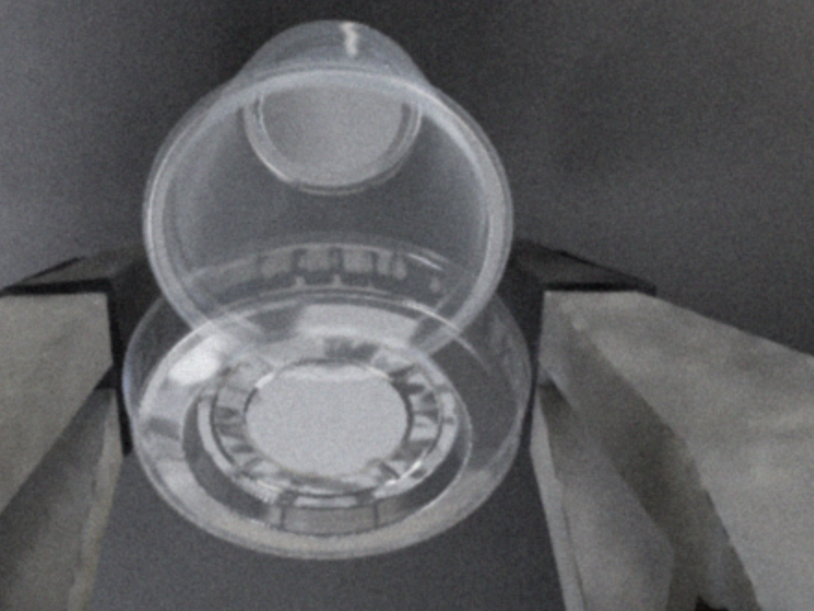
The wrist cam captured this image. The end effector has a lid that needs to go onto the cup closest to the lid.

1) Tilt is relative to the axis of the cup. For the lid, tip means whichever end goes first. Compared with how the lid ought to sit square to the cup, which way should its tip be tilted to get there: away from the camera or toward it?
Away from the camera

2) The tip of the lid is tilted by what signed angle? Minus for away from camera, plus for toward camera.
+8°

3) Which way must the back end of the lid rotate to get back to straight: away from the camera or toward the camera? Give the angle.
Toward the camera, 8°

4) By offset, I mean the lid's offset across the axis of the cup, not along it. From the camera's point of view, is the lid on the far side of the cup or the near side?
The far side

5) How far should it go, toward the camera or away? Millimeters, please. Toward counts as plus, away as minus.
+15.2 mm
